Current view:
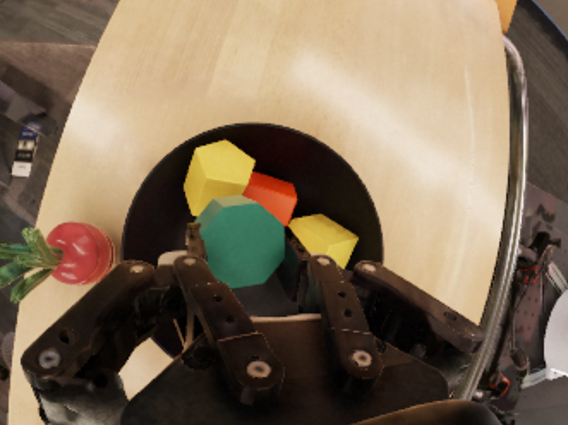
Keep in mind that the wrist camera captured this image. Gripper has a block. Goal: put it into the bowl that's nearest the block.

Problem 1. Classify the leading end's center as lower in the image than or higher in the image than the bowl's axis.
Higher

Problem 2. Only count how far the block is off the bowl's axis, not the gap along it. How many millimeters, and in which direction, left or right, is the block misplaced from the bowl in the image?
15.9 mm, left

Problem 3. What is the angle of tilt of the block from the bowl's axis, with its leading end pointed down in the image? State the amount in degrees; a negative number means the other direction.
-12

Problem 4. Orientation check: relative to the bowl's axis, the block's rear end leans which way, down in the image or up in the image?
Down

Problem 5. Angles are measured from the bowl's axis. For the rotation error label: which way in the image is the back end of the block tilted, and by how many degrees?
Right, 11°

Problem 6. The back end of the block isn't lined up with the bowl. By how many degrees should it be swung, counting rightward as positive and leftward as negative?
-11°

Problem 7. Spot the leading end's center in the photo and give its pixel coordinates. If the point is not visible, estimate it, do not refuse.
(229, 230)

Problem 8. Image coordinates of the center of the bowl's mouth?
(256, 257)

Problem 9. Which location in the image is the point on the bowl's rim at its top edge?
(254, 124)

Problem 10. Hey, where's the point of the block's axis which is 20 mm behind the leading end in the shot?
(237, 238)

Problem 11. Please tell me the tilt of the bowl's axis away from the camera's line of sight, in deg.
6

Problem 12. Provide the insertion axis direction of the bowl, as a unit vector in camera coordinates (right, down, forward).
[0.08, 0.03, 1.00]

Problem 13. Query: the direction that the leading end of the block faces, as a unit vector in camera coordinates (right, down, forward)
[-0.11, -0.18, 0.98]

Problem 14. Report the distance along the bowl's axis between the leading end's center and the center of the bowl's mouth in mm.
Hard to tell from nearly end-on: roughly 4 to 25 mm. A side view would settle it.

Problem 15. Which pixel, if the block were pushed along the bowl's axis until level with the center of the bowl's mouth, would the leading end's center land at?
(230, 230)
